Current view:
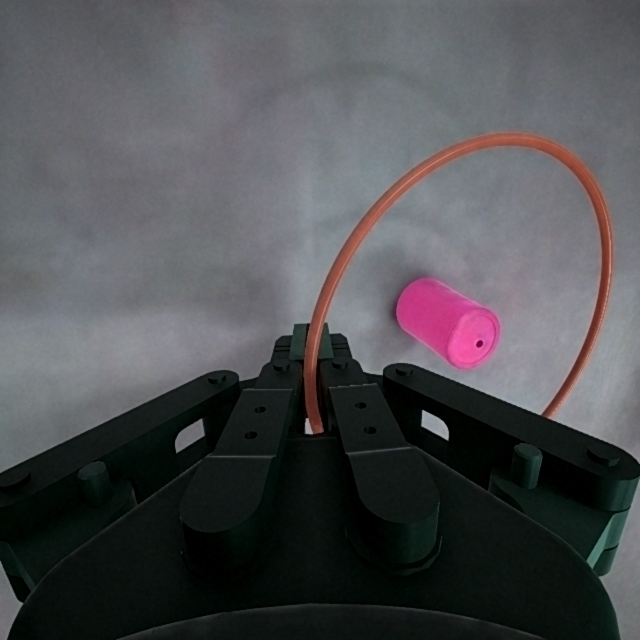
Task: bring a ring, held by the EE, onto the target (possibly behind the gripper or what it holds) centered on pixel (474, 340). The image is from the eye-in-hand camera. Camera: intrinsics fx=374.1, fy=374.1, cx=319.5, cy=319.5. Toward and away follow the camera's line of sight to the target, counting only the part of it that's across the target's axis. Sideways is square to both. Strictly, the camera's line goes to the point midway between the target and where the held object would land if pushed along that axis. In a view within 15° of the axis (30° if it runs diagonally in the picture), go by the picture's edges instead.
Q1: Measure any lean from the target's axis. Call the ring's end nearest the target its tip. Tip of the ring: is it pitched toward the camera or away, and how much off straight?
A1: Toward, 5°

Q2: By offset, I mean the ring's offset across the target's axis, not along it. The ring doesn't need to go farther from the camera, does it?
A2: Yes, it does.

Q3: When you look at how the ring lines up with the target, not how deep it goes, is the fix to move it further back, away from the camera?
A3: Yes
